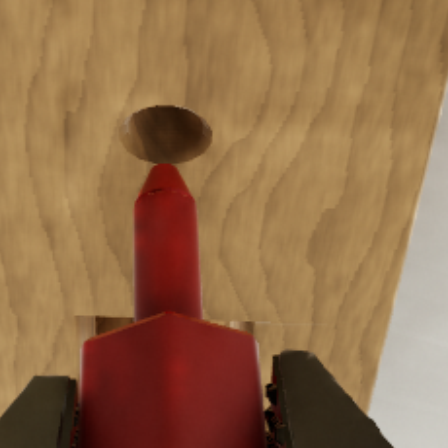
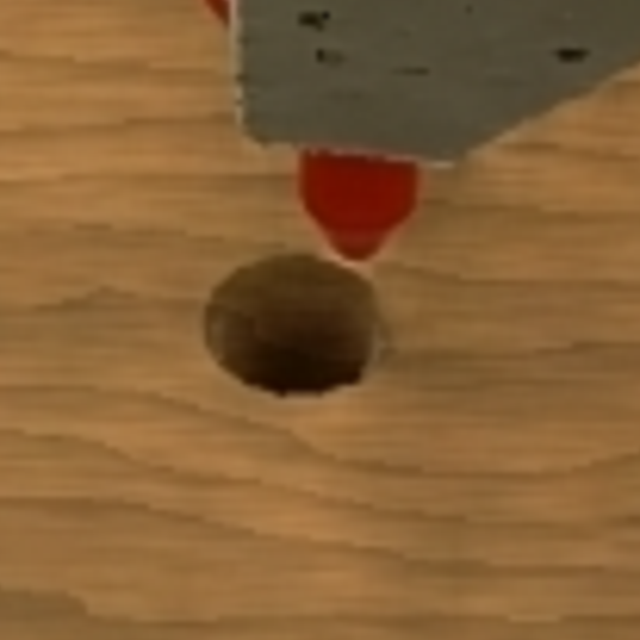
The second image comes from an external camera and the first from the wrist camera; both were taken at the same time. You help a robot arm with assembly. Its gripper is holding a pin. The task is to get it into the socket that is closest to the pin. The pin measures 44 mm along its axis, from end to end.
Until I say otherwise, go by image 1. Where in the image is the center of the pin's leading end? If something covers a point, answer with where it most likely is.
[163, 170]

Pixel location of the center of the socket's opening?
[165, 135]

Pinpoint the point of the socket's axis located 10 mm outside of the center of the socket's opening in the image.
[162, 208]

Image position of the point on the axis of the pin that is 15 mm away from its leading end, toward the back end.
[167, 292]

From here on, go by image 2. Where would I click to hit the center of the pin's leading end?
[355, 242]

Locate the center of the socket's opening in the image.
[297, 325]

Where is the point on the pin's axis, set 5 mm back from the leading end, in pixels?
[358, 187]

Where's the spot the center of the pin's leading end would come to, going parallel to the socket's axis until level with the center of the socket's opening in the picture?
[350, 324]

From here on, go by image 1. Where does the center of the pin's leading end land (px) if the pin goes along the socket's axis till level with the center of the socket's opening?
[165, 119]

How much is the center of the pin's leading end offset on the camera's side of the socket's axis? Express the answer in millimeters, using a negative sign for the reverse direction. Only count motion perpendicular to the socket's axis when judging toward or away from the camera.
3.1

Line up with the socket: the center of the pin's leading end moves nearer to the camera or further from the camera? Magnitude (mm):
3.1 mm further

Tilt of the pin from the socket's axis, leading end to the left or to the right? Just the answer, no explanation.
Left

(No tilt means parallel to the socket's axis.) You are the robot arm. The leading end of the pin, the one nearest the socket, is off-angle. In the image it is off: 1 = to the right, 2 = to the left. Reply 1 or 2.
2
